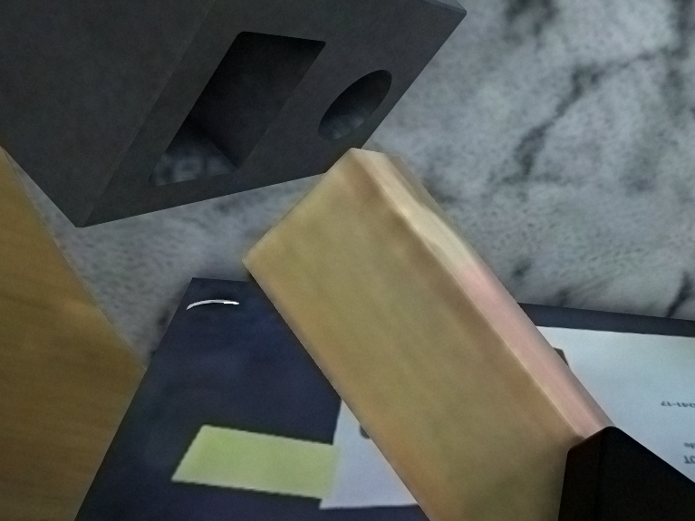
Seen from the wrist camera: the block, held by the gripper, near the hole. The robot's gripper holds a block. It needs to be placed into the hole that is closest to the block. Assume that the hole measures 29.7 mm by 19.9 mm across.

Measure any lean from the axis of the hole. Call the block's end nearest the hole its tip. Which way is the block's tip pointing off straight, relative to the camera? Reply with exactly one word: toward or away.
away
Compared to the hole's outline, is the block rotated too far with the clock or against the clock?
with
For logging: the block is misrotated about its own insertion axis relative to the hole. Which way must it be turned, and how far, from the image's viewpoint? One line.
counterclockwise 8 degrees
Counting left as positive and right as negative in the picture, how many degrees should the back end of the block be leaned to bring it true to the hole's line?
-6°
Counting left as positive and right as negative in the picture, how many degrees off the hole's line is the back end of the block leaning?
6°
